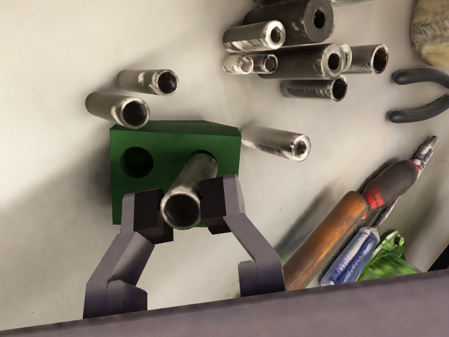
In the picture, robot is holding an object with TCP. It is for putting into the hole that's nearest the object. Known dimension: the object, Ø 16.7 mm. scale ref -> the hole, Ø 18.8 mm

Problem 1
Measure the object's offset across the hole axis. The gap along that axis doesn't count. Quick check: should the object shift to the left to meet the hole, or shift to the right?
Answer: It should shift to the left.
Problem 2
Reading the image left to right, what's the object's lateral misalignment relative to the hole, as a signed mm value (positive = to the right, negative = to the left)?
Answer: +1 mm
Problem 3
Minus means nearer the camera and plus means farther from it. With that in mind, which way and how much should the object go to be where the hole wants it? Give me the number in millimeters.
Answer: +2 mm
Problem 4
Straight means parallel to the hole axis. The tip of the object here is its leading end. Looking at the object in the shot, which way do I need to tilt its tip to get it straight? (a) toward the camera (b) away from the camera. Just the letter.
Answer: a
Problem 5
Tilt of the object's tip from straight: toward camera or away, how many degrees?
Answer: Away, 3°
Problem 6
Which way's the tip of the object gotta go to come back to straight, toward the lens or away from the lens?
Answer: Toward
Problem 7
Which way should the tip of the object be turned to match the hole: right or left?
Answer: Left
